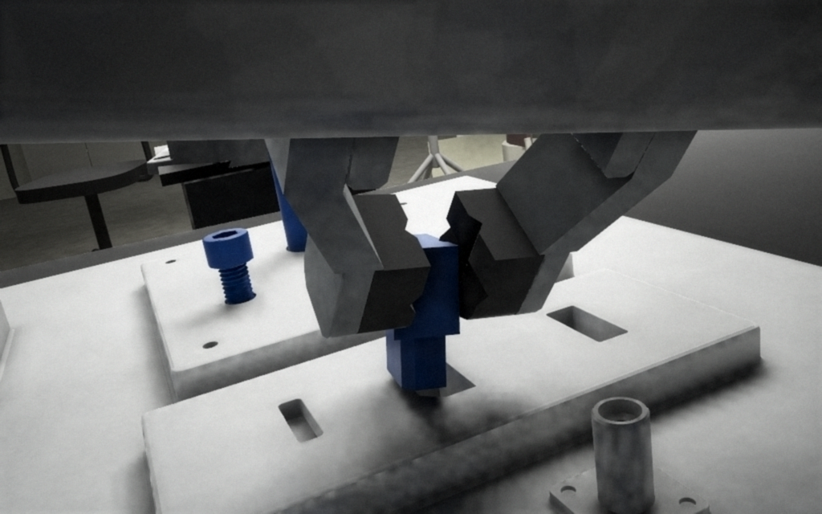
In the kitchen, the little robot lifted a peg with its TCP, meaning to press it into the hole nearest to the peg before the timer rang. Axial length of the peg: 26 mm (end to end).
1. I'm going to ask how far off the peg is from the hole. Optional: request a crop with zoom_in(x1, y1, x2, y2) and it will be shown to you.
zoom_in(300, 270, 530, 500)
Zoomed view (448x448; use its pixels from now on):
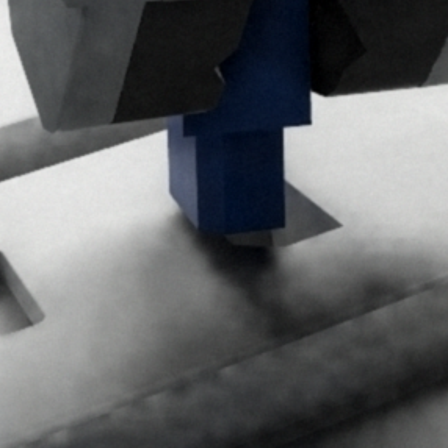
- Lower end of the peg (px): [222, 207]
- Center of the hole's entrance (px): [255, 205]
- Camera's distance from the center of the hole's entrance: 14.6 cm
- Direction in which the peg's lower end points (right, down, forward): [0.03, 0.99, 0.14]
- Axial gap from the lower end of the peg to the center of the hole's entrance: 2 mm
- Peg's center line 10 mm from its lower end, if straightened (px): [207, 115]
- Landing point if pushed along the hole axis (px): [225, 225]
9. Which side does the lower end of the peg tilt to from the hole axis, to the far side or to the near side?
Near side
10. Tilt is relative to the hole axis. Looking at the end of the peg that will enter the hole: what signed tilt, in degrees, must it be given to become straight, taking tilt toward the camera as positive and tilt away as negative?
-9°
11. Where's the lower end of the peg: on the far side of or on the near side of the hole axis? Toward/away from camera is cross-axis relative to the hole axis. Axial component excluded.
Near side
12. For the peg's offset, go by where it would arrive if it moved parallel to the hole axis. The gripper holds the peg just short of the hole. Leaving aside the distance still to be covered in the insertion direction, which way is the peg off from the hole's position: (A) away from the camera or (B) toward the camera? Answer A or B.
B
